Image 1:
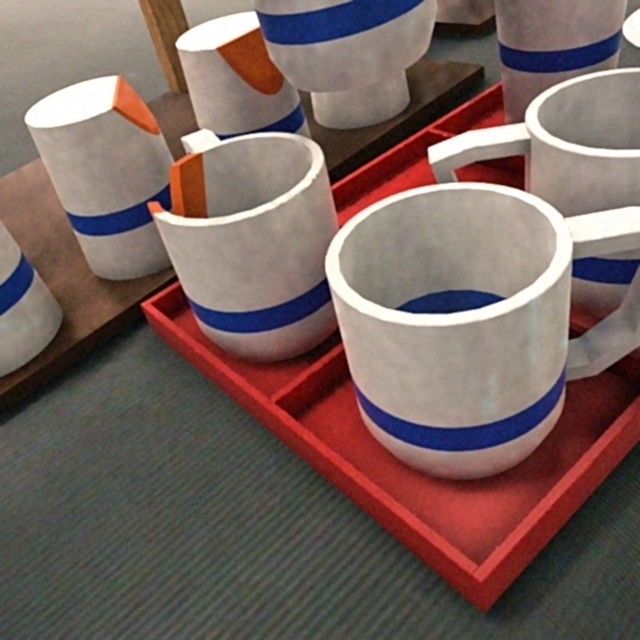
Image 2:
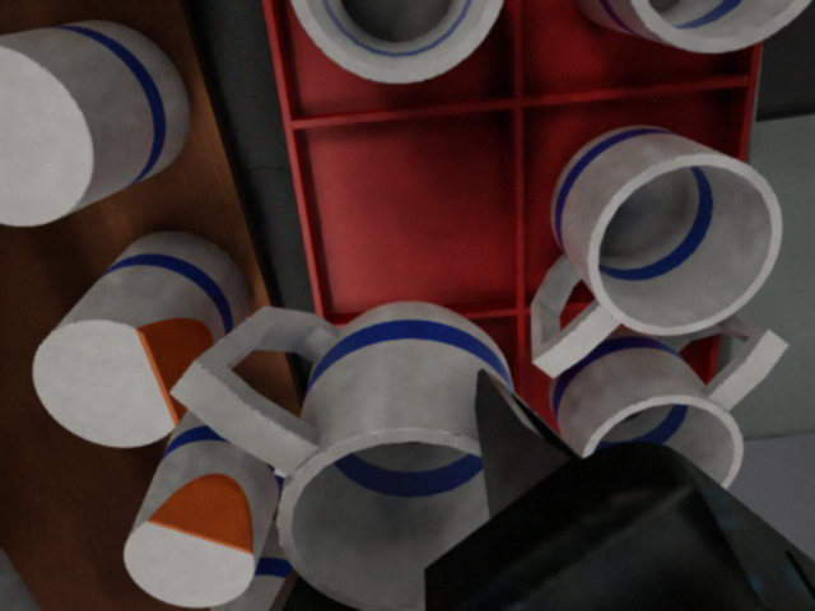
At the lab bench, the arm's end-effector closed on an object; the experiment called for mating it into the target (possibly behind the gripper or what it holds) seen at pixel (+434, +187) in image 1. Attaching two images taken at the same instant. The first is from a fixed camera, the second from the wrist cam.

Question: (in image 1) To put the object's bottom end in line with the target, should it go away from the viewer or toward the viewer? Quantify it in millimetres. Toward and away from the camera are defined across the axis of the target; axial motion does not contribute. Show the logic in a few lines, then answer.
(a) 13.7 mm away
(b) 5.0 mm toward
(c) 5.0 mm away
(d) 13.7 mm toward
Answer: Image 1: leading end at [357, 59], target at [434, 187]
Image 2: leading end at [410, 373], target at [412, 225]
Let g be the gap along the axis, d the offset away from image 1's camera, and s the offset to the right in image 1
s ≈ -21.5 mm
In image 1 it looks 45.6 mm out along the axis: 0.87 g + 0.5 d + 0.02 s = 45.6
In image 2 it looks 42.7 mm out along the axis: 0.31 g - 0.64 d - 0.7 s = 42.7
Solving: g = 60.8 mm, d = -13.7 mm
So: a
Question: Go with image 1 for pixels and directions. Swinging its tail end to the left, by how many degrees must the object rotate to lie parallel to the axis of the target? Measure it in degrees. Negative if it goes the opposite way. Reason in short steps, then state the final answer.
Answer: Leading end at [357, 59]
10 mm back along its center line: [350, 29]
If it were straight, that would be at [352, 28]
The difference has a component of 1.9 px to the left
At about 3.09 px/mm, that's 1.9 / 3.09 = 0.6 mm
Its tail end leans asin(0.6 / 10) = 3° that way, so its leading end points to the right
So: -3
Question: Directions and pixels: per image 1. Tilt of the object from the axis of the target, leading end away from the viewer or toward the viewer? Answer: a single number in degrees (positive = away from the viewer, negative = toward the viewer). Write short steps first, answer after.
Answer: If it were straight, the object would be seen about 71° from end-on
It's seen about 70° from end-on
Its tail end leans 71 - 70 = 1° toward the viewer, so its leading end points away from the viewer
So: 1
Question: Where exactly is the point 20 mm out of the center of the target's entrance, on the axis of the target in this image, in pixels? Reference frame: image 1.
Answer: [429, 142]
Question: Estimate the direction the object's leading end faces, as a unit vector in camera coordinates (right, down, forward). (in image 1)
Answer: [0.26, 0.72, 0.64]
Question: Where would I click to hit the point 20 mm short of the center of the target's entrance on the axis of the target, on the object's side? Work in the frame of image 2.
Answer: [414, 243]
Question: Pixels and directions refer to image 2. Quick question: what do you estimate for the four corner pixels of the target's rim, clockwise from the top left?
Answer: [292, 128], [514, 107], [517, 309], [324, 326]
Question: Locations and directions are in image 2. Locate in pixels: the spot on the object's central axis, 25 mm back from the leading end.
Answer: [410, 429]
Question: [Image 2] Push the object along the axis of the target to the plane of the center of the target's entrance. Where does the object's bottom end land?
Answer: [406, 289]
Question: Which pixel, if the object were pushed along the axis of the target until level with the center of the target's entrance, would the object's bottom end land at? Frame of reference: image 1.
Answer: [383, 214]
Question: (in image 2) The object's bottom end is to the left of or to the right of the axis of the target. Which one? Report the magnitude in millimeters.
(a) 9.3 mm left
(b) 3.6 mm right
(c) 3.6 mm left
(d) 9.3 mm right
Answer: c
